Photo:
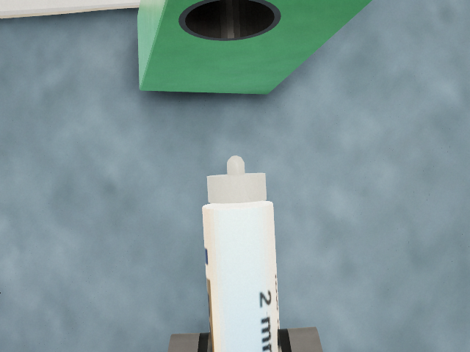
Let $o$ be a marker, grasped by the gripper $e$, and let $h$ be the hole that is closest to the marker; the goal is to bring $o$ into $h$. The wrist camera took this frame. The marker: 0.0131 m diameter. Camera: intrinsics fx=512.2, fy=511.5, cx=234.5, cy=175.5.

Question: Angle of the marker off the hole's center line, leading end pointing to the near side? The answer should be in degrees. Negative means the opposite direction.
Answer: 10
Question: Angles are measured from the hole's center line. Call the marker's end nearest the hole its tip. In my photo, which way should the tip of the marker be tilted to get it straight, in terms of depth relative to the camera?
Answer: Away from the camera
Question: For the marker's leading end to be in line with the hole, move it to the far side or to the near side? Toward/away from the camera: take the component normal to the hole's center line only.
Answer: far side
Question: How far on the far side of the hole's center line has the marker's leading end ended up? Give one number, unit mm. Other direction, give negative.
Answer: -5
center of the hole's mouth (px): [229, 20]
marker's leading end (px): [235, 155]
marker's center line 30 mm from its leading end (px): [243, 315]
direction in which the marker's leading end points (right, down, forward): [-0.05, -1.00, -0.04]
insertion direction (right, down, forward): [-0.05, -0.99, 0.13]
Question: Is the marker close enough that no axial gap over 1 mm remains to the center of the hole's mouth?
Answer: no
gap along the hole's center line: 29 mm
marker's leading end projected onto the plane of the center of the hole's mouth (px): [227, 8]
